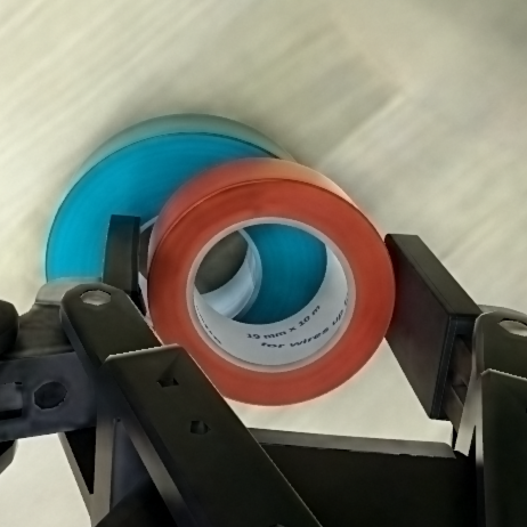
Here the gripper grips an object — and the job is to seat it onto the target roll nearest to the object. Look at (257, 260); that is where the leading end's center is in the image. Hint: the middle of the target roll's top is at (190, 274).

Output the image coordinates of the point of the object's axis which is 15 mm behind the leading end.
(266, 286)
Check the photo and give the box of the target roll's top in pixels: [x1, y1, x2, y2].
[44, 133, 340, 402]
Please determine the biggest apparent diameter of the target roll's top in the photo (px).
297 px
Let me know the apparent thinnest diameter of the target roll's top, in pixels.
268 px
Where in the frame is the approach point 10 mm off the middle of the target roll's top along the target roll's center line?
(191, 293)
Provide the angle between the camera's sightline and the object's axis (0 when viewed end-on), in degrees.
22.7 deg
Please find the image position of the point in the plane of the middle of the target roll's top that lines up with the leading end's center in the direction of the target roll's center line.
(256, 257)
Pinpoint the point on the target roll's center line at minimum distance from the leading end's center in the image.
(190, 278)
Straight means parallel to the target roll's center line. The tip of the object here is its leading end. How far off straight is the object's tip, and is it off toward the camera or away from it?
3.4°, away from the camera
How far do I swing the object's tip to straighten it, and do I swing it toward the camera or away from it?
3.4°, toward the camera
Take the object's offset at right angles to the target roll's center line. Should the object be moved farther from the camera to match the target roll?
Yes
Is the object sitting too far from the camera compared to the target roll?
No
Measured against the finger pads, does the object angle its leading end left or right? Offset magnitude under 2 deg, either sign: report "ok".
ok
